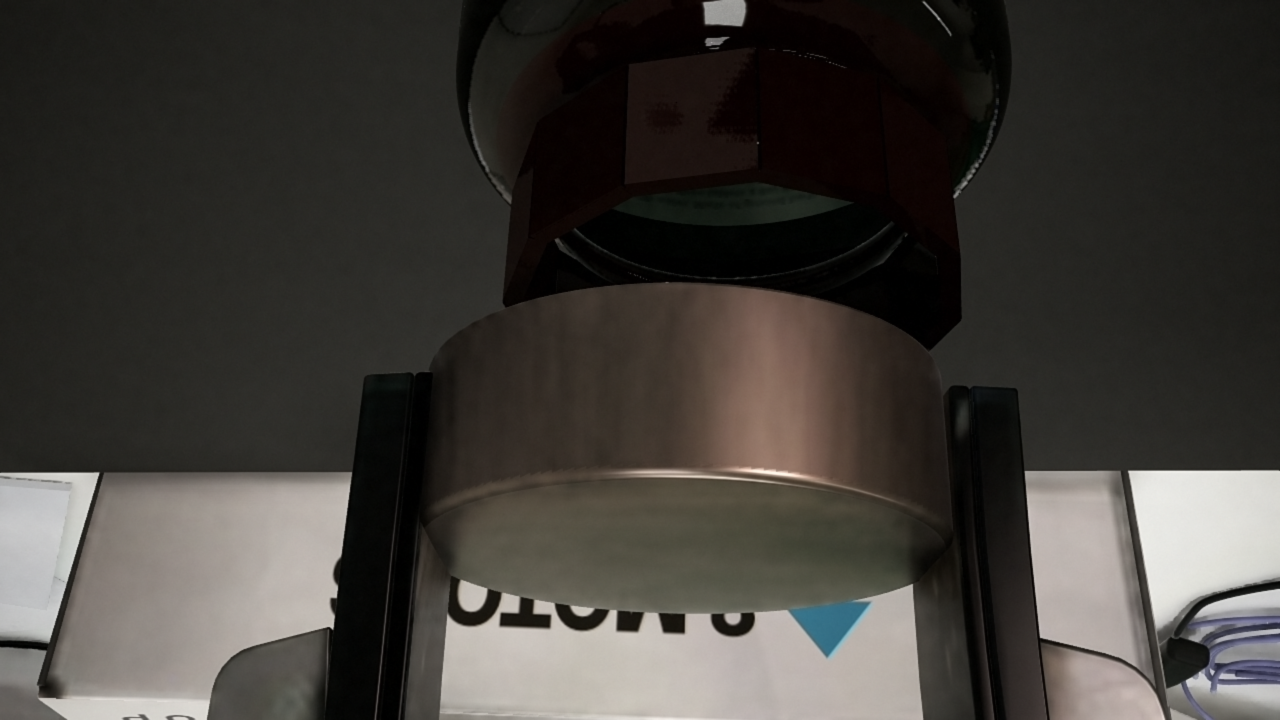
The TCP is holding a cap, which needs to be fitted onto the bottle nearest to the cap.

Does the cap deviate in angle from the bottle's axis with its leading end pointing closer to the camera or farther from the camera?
Closer

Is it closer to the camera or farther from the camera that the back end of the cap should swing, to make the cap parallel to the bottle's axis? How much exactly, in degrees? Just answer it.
Closer, 6°

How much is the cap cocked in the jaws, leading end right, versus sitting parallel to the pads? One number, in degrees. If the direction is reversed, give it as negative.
1

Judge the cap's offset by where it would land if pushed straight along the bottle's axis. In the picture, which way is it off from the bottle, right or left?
left

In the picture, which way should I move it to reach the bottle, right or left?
right

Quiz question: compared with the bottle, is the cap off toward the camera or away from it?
Away from it

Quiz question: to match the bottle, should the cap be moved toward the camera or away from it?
Toward it

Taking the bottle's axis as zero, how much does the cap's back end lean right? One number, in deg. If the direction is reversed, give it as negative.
0

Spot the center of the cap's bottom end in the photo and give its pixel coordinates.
(682,394)

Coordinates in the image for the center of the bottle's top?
(732,312)

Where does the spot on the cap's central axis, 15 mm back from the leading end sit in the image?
(681,529)

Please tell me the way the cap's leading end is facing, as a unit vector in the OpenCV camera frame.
[0.02, -0.92, 0.39]

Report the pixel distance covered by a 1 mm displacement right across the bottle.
9.5

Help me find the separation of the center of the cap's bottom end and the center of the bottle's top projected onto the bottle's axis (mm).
6.4 mm

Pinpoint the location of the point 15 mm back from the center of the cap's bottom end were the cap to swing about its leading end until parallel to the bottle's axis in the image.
(681,524)

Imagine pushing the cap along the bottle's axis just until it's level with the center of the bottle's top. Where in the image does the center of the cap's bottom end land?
(683,343)

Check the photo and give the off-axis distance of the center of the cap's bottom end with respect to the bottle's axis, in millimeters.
8.5 mm
